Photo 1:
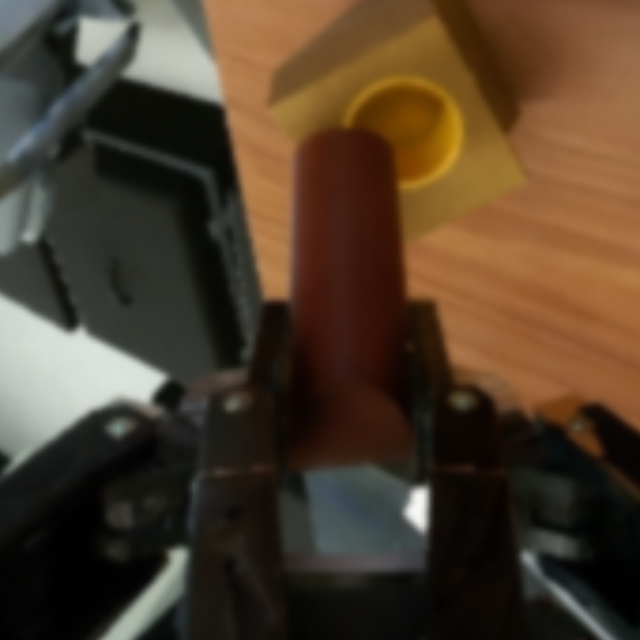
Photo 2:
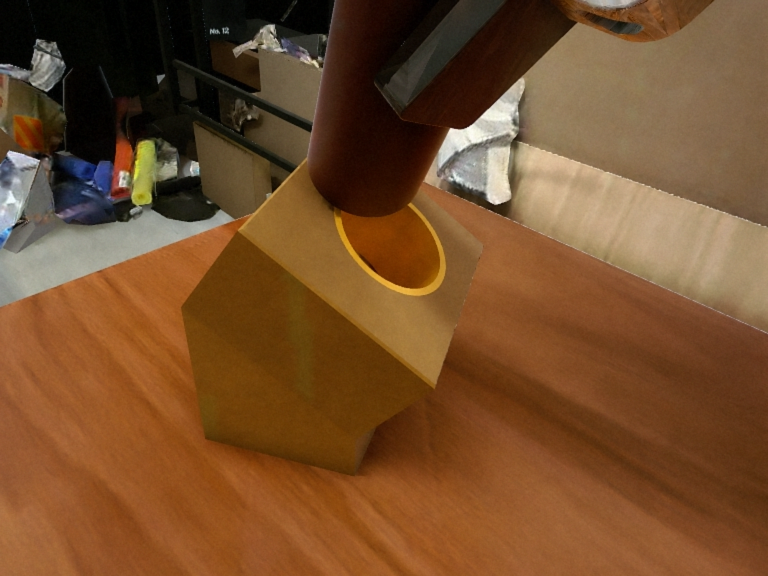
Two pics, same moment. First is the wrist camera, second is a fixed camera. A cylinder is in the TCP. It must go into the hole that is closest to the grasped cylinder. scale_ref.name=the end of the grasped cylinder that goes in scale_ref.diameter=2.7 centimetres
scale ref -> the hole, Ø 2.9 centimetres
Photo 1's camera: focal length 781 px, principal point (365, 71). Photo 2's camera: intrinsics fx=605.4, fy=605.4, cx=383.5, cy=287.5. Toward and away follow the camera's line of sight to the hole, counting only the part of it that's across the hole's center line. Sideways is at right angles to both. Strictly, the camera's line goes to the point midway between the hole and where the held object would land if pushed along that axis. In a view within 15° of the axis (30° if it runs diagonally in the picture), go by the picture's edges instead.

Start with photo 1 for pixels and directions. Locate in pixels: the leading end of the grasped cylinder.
(345, 159)
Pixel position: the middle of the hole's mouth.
(402, 134)
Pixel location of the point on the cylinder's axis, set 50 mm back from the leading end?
(349, 342)
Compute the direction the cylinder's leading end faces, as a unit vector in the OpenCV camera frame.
[-0.04, -0.72, 0.70]
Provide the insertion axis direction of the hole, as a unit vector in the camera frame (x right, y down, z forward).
[-0.05, -0.32, 0.95]
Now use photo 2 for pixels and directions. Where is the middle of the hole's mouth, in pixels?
(392, 236)
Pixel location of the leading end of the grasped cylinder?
(365, 166)
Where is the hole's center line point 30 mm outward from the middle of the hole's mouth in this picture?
(477, 154)
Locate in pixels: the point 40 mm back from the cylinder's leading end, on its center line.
(409, 38)
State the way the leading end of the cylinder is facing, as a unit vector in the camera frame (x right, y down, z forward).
[-0.22, 0.37, 0.90]
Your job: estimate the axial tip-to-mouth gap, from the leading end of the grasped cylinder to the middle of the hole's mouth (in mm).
7.0 mm
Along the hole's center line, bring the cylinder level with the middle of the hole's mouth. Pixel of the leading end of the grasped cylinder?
(349, 184)
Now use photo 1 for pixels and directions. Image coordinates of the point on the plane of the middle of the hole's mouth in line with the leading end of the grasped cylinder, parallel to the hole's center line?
(344, 148)
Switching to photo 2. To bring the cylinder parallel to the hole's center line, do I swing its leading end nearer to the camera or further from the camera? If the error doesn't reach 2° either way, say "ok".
Nearer
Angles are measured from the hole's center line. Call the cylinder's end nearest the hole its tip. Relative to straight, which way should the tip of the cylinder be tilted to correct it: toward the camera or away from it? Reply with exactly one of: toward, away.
toward
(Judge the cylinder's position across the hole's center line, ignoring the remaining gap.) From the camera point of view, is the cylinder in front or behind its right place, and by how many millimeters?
Behind, 2.8 mm
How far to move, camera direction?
2.8 mm toward the camera.
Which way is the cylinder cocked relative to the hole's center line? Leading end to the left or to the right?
Right
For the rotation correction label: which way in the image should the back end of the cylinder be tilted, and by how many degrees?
Right, 11°
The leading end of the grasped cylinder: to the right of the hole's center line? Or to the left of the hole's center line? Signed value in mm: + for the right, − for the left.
-15.9
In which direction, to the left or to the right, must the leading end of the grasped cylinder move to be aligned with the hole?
Right
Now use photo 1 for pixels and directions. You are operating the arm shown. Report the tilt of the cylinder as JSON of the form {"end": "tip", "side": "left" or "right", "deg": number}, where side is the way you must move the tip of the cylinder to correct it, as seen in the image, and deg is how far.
{"end": "tip", "side": "left", "deg": 4}
